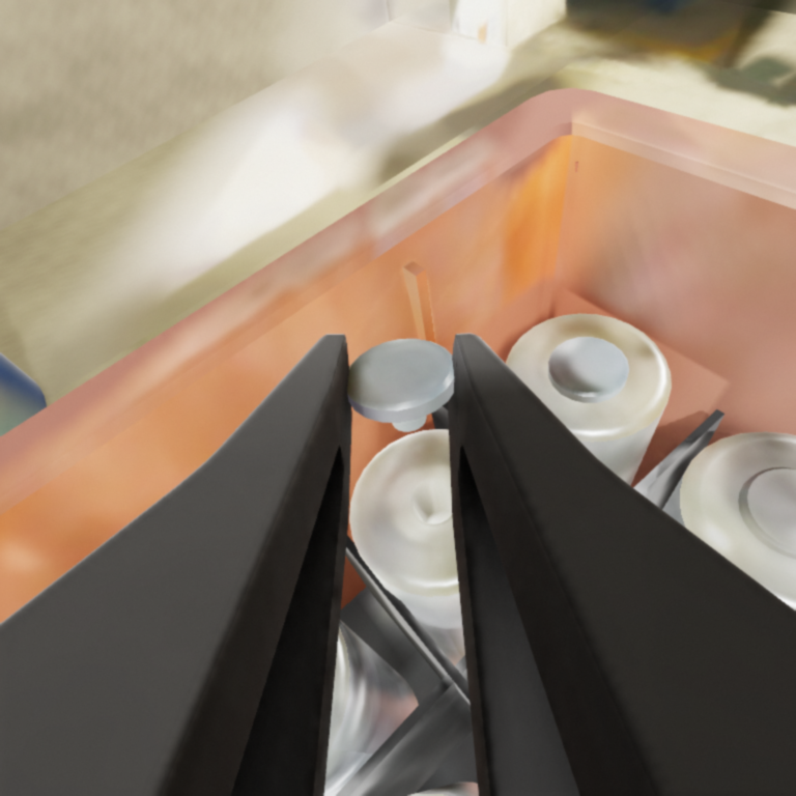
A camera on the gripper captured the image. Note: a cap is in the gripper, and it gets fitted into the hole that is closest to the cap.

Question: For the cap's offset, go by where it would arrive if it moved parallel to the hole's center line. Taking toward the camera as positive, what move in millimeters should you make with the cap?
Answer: 2 mm

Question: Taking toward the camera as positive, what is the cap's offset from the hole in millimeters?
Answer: -2 mm

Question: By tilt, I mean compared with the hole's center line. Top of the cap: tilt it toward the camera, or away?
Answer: Toward

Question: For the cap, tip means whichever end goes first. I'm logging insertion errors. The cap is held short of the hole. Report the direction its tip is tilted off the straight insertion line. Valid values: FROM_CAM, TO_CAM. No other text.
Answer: TO_CAM

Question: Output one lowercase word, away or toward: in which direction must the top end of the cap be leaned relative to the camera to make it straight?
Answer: toward
